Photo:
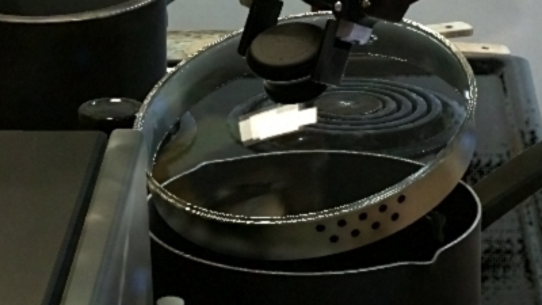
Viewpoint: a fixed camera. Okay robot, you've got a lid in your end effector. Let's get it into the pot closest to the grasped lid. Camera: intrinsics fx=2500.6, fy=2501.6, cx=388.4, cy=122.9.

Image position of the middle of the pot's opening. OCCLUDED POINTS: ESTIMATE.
(311, 209)

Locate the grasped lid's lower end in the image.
(312, 152)

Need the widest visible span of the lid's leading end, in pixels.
331 px

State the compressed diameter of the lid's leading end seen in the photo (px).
196 px

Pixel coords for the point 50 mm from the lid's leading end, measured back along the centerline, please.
(297, 84)

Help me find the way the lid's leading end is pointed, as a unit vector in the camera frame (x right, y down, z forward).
[0.15, 0.79, 0.59]

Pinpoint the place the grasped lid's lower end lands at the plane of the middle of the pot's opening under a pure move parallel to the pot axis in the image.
(312, 209)

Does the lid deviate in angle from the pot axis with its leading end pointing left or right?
right

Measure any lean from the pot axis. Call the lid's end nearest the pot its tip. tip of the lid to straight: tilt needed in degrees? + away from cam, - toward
-17°

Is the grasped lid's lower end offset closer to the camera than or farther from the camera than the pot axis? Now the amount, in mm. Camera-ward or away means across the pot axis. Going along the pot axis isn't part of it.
Can't tell exactly from this view: probably between 5.0 mm closer and 5.0 mm farther. I'd look again from closer, or from another side.

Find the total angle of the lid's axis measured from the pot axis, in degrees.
19 deg
